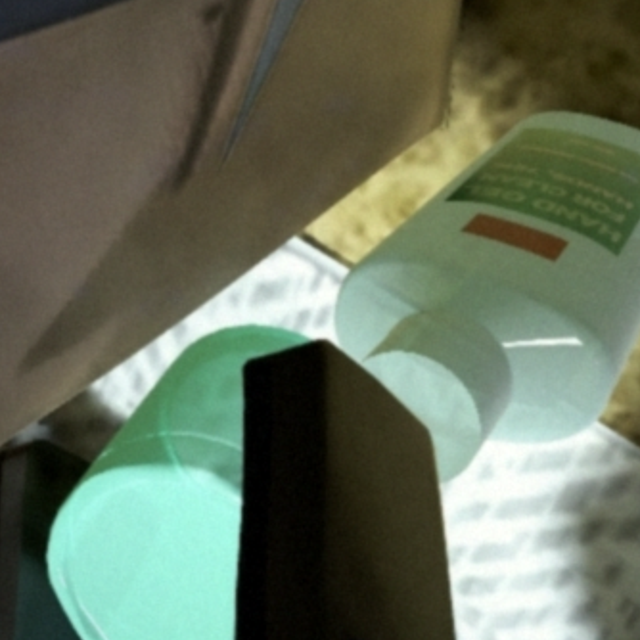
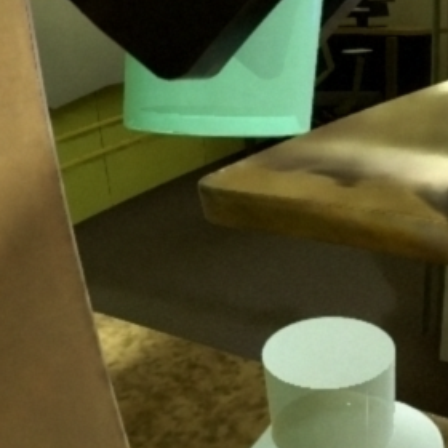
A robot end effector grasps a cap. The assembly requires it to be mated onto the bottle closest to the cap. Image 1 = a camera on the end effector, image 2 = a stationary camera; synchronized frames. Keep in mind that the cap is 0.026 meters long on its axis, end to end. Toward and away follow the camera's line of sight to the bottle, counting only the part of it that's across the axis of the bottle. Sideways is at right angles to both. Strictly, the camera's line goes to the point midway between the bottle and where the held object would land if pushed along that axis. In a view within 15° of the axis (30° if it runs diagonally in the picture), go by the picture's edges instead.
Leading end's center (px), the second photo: [216, 127]
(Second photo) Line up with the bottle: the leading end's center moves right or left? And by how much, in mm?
Right, 11.9 mm
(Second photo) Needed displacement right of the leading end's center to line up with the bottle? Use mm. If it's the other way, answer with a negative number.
11.9
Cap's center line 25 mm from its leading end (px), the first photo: [180, 584]
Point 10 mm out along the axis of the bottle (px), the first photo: [378, 460]
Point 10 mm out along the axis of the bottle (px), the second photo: [325, 281]
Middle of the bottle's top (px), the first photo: [409, 419]
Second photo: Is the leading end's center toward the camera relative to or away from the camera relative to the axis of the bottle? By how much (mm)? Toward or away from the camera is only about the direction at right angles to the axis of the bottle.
Away, 6.3 mm
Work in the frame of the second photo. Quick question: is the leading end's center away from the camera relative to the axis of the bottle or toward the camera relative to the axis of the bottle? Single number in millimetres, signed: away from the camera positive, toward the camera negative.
6.3
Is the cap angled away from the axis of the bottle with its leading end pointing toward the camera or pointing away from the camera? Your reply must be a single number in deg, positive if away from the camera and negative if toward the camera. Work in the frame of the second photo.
-6
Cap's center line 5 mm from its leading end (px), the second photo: [219, 86]
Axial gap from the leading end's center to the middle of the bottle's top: 29.0 mm
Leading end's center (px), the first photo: [267, 428]
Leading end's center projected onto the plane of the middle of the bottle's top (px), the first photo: [377, 314]
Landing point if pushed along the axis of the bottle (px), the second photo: [239, 333]
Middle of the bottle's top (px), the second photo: [328, 349]
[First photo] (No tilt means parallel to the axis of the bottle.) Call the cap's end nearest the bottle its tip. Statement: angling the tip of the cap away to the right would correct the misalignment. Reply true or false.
true
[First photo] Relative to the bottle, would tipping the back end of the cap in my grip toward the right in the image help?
No
